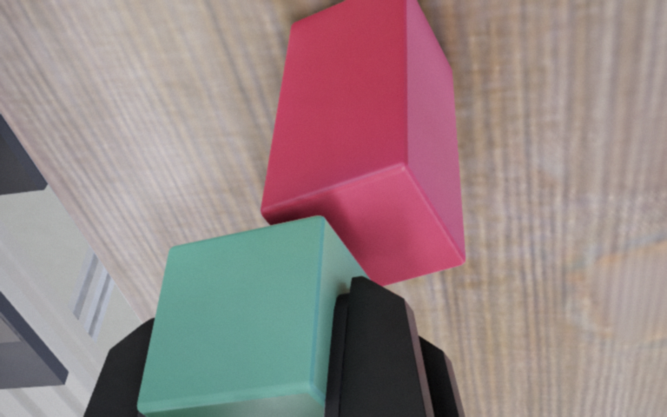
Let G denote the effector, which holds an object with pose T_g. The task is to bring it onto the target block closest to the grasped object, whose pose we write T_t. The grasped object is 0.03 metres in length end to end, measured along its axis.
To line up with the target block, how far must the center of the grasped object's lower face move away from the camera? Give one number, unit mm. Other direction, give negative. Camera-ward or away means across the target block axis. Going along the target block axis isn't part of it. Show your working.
Leading end at (281, 272), target block at (365, 241)
Gap along the axis ≈ 7.8 mm
Pushed straight on, it lands at (286, 239)
Its miss has a component of 5.0 px farther from the camera
Scale that way ≈ 3.53 px/mm
Offset = 5.0 / 3.53 = 1.4 mm
Answer: -1.4

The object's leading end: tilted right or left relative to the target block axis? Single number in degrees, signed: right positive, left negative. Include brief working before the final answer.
Leading end at (281, 272)
20 mm back along its center line: (270, 376)
If it were straight, that would be at (269, 369)
The difference has a component of 1.7 px right
At about 6.16 px/mm, that's 1.7 / 6.16 = 0.3 mm
Its rear end leans asin(0.3 / 20) = 1° that way, so its leading end points left
Answer: -1

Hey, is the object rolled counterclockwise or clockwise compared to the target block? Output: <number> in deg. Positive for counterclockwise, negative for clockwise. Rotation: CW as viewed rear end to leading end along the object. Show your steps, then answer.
Across its leading end, its midline runs from (211, 285) to (357, 258)
Matched to the target block, that would run from (214, 288) to (354, 254)
So it's rolled about 5° clockwise
Answer: -5

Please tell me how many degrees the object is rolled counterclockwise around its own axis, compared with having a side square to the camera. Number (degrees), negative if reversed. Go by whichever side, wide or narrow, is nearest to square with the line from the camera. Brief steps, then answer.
Across its leading end, its midline runs from (211, 285) to (357, 258)
Square to the camera, that would run from (199, 264) to (362, 280)
So it's rolled about 30° counterclockwise
Answer: 30

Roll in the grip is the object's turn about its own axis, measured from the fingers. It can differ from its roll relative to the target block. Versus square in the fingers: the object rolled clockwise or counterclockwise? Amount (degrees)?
Clockwise, 1 degree

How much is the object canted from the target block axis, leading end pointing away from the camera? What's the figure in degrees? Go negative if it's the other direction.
-7

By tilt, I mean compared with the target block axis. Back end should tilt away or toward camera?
toward
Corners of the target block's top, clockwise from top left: (256, 213), (405, 164), (468, 266), (332, 303)
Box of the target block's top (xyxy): [256, 164, 468, 303]
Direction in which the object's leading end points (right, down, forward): [0.05, -0.81, 0.59]
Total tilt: 7 degrees
